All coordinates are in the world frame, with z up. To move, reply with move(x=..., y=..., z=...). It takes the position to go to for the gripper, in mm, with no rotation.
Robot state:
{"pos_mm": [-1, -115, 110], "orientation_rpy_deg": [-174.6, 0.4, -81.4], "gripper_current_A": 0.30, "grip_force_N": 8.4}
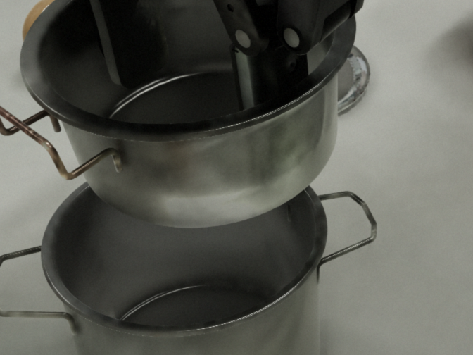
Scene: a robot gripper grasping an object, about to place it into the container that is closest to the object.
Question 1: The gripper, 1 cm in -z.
move(x=-1, y=-115, z=100)
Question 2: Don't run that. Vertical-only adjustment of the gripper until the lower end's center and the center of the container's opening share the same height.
move(x=-1, y=-115, z=86)
